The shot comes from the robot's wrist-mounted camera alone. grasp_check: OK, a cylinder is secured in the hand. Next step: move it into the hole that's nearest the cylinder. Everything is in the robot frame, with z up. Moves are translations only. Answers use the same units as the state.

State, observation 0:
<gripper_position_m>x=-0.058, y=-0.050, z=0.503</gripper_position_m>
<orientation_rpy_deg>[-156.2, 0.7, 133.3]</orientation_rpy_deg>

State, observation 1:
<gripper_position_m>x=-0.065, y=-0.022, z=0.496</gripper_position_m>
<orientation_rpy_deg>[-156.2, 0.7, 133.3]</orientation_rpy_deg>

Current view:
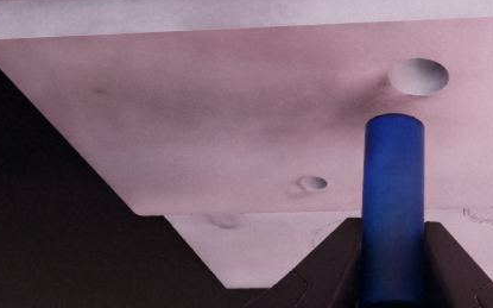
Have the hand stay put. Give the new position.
x=-0.065, y=-0.022, z=0.496
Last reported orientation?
[-156.2, 0.7, 133.3]
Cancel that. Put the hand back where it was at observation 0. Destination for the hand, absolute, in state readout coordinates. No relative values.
x=-0.058, y=-0.050, z=0.503
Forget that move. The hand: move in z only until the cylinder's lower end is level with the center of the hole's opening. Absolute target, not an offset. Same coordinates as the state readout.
x=-0.065, y=-0.022, z=0.474
